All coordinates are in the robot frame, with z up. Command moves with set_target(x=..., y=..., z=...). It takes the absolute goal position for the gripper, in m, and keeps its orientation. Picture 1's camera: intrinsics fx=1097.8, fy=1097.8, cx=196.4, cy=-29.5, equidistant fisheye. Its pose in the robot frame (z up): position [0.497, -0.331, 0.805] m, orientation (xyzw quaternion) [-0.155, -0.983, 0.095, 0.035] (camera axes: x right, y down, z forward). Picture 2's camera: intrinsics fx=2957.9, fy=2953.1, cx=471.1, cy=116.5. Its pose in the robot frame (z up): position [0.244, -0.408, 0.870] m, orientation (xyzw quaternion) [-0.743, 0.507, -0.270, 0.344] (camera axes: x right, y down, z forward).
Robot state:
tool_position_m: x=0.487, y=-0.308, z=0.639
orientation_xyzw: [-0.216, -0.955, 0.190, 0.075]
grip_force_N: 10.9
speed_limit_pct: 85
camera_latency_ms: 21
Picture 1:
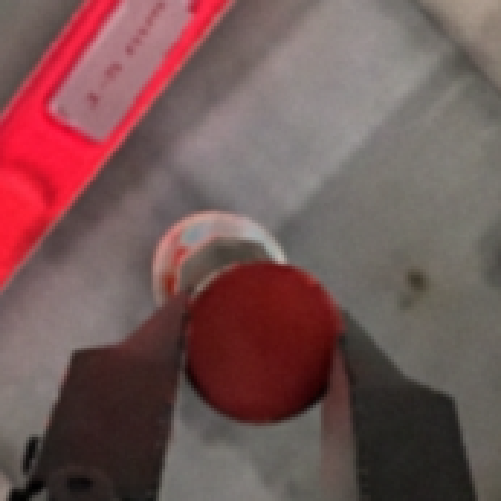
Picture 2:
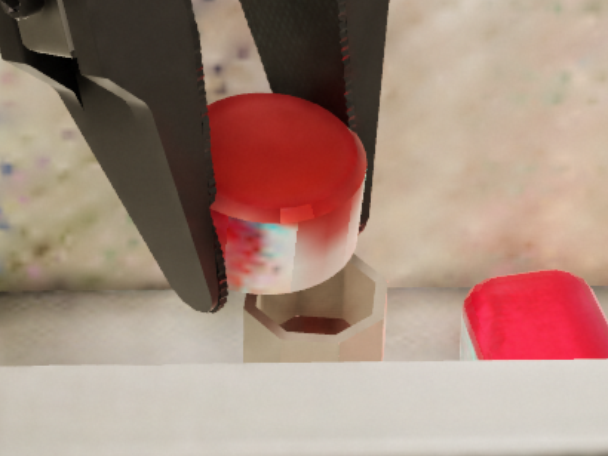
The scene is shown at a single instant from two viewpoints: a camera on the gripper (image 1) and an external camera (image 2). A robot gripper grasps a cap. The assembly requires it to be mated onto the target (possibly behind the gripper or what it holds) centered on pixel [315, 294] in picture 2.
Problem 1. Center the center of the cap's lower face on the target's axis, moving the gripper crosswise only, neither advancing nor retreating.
set_target(x=0.488, y=-0.315, z=0.639)

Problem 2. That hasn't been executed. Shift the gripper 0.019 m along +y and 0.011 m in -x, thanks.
set_target(x=0.476, y=-0.289, z=0.639)
